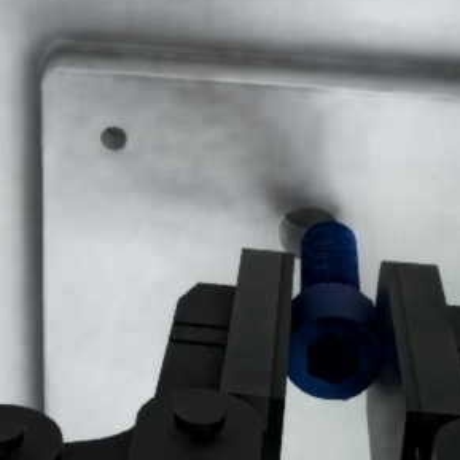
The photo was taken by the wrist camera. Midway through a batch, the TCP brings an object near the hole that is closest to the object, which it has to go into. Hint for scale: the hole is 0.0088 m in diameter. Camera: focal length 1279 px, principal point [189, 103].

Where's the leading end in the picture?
[328, 245]

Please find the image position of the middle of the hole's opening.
[309, 234]

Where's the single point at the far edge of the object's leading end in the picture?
[328, 269]

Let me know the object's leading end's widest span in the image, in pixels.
57 px

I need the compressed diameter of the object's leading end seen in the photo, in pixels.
49 px

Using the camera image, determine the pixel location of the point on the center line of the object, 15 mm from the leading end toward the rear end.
[330, 301]

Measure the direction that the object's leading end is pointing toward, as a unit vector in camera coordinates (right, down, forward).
[0.08, -0.40, 0.91]

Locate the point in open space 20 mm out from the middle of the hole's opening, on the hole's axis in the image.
[308, 310]

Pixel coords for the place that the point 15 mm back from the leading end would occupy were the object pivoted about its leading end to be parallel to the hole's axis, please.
[329, 303]

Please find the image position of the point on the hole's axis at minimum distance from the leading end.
[308, 247]

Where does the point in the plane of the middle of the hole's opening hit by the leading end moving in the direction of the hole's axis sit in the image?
[328, 231]

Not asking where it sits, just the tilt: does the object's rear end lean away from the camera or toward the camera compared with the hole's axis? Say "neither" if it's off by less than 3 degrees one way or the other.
neither

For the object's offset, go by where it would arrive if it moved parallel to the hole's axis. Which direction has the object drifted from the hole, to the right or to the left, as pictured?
It has drifted to the right.

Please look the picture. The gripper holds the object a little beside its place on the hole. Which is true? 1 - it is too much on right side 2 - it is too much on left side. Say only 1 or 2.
1

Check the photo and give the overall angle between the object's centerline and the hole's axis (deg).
1 degree
